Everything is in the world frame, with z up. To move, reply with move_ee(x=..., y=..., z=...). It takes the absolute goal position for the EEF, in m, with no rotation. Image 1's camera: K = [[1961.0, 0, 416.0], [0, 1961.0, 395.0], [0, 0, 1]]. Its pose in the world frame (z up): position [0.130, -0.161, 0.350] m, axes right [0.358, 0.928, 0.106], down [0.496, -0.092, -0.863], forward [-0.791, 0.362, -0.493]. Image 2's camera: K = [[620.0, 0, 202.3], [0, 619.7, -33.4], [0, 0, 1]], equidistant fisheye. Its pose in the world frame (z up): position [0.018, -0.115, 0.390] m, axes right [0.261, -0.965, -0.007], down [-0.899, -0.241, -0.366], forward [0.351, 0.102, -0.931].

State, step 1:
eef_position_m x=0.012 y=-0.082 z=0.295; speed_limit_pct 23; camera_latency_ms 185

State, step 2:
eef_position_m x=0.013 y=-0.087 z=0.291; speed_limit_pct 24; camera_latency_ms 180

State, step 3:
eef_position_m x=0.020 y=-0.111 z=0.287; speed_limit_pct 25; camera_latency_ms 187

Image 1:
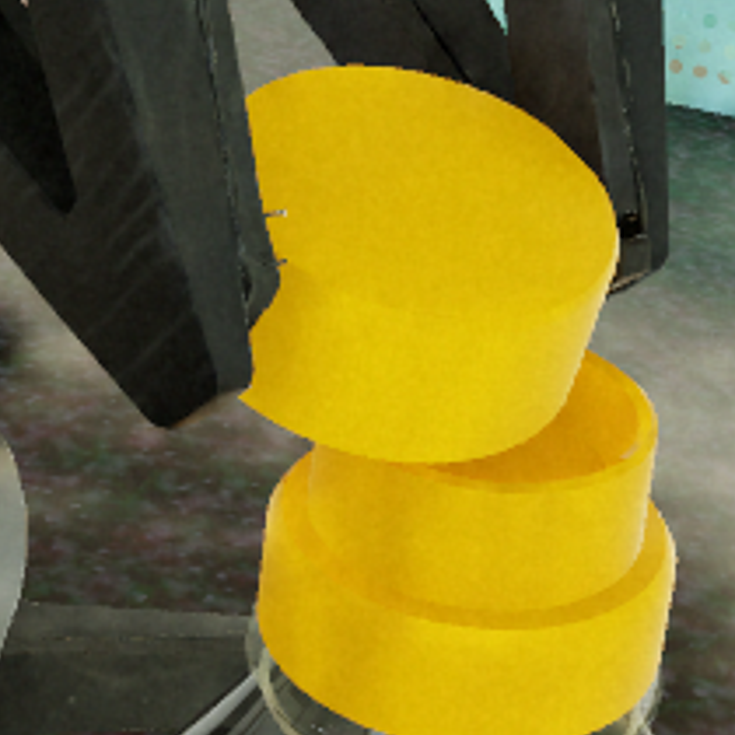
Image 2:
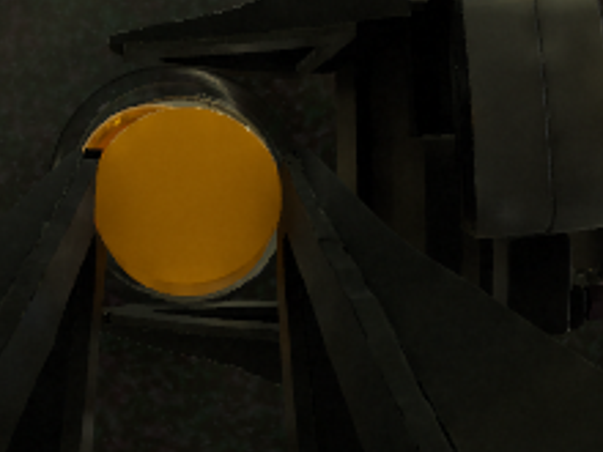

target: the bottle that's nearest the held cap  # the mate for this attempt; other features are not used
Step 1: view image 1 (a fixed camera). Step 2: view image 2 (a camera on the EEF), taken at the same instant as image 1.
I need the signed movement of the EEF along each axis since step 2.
x=0.007 y=-0.024 z=-0.004
